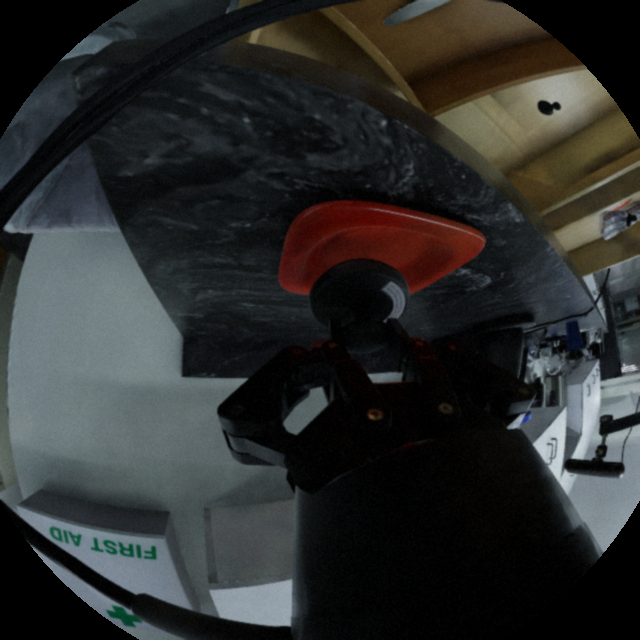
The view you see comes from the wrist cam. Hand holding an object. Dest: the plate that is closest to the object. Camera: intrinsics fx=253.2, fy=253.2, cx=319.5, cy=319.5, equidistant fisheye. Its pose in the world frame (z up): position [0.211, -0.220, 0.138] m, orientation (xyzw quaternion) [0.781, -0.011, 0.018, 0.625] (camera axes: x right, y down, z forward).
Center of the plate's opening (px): [375, 270]
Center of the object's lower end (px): [358, 292]
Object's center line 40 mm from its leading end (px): [364, 335]
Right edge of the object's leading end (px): [400, 286]
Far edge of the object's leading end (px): [363, 318]
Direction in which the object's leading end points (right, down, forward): [-0.01, -0.79, 0.61]
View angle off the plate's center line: 67°
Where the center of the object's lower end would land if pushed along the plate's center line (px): [356, 268]
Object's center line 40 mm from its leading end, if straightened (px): [362, 344]
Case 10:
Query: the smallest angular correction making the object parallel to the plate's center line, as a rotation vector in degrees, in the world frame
[25, 2, 0]
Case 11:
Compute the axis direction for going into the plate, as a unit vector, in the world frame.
[0.00, 0.00, -1.00]
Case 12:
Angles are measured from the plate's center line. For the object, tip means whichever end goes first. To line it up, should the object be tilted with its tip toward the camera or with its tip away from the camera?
Tilt it 25° with its tip toward the camera.
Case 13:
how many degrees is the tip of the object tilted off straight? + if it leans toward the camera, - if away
-25°
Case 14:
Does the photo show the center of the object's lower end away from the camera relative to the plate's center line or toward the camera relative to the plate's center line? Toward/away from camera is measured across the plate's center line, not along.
Toward
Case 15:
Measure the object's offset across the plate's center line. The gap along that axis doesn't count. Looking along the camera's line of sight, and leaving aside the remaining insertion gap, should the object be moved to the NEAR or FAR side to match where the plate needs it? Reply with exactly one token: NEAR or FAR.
FAR
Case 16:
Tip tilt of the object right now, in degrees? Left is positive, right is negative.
+4°
